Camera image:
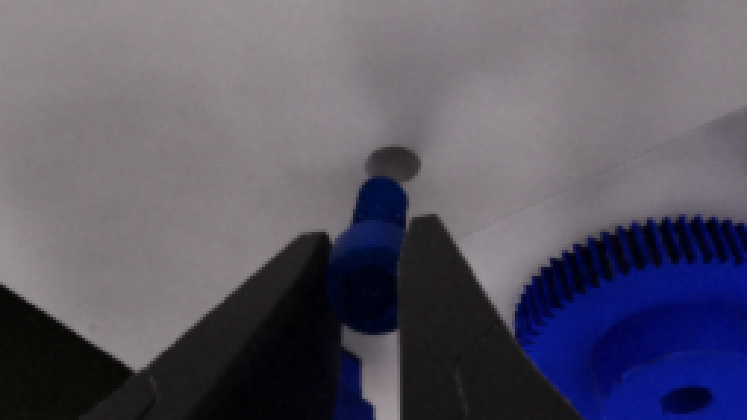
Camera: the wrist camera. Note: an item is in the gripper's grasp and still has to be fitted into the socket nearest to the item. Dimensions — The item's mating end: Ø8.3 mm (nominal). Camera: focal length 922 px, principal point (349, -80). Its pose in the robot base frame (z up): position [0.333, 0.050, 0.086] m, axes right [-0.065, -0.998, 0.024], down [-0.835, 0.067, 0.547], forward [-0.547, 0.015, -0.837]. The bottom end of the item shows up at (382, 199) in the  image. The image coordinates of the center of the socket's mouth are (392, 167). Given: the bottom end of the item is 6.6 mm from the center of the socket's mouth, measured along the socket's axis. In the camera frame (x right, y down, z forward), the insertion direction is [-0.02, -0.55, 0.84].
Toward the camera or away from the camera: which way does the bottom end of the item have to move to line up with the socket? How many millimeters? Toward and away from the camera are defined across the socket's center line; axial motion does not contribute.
Toward, 0.1 mm

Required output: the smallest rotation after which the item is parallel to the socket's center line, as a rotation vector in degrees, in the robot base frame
[5, -26, 0]

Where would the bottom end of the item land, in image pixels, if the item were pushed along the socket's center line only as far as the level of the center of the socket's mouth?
(380, 168)

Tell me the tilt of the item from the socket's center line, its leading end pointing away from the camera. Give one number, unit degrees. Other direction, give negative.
26

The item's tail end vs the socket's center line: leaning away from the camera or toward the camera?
Toward

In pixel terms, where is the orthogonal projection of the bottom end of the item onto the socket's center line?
(395, 198)

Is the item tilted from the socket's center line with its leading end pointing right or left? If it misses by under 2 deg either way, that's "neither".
Right

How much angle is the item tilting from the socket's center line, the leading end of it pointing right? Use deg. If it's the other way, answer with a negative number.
5

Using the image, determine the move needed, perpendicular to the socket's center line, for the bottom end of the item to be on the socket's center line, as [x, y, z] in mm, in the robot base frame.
[0.1, -2.0, 0.0]

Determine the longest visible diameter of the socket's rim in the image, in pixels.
55 px

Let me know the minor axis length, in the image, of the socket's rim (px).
38 px

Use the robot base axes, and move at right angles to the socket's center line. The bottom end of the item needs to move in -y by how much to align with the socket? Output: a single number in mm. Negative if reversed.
2.0

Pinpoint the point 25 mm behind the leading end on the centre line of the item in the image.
(372, 279)

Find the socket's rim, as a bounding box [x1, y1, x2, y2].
[365, 147, 419, 185]

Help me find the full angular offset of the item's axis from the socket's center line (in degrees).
27 deg
